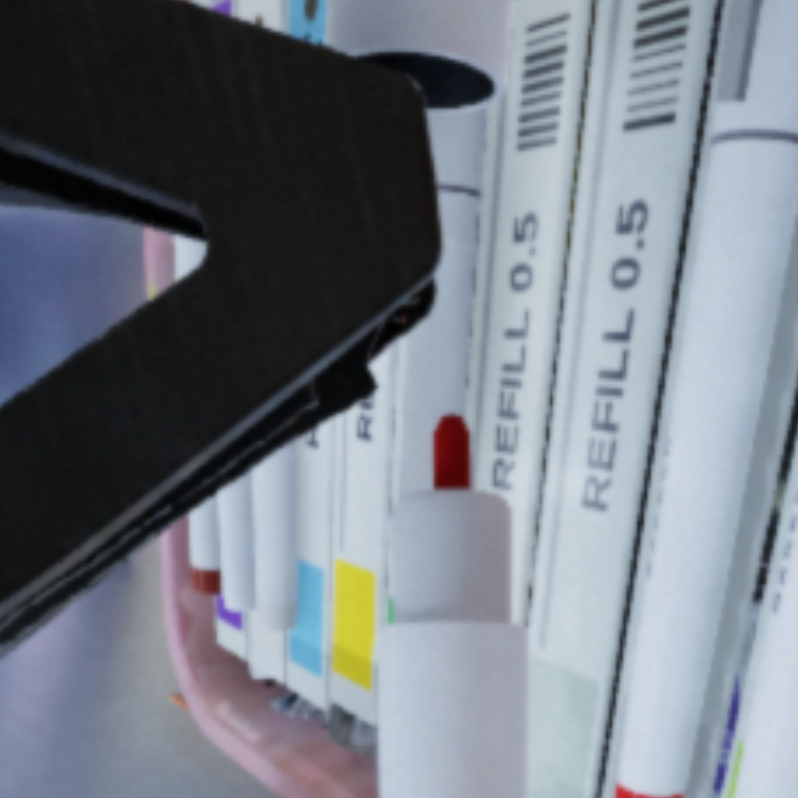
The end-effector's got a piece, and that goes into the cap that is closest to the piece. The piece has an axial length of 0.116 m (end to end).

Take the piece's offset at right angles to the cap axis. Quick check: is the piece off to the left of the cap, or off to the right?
It's off to the right.
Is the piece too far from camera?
Yes
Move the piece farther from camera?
No
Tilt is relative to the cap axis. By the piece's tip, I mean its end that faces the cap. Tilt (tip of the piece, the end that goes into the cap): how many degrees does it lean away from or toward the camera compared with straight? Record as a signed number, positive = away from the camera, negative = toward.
15°
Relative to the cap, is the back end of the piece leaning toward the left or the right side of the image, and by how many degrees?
Toward the right side, 3 degrees
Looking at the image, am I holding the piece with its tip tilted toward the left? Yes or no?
Yes
